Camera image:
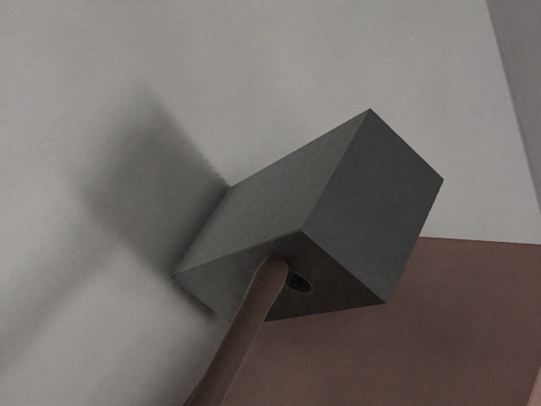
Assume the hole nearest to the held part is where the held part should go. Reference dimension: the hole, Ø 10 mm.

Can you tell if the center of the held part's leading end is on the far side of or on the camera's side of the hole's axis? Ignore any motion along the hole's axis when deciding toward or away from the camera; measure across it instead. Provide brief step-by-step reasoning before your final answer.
Leading end at [276, 264], hole at [294, 281]
Gap along the axis ≈ 1.5 mm
Pushed straight in, it lands at [279, 260]
Its miss has a component of 11.0 px towards the camera
Scale that way ≈ 1.54 px/mm
Offset = 11.0 / 1.54 = 7.1 mm
So: camera's side
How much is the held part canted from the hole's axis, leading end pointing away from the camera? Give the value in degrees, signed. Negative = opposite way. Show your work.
If it were straight, the held part would be seen about 65° from end-on
It's seen about 56° from end-on
Its rear end leans 65 - 56 = 9° towards the camera, so its leading end points away from the camera
So: 9
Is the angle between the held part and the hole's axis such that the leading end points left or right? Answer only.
left
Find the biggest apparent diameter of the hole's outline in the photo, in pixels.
37 px
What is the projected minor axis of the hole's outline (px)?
15 px
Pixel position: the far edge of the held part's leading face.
[273, 271]
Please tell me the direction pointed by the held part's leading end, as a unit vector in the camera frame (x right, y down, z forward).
[0.39, -0.68, 0.63]
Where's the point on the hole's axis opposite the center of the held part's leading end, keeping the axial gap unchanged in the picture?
[292, 286]
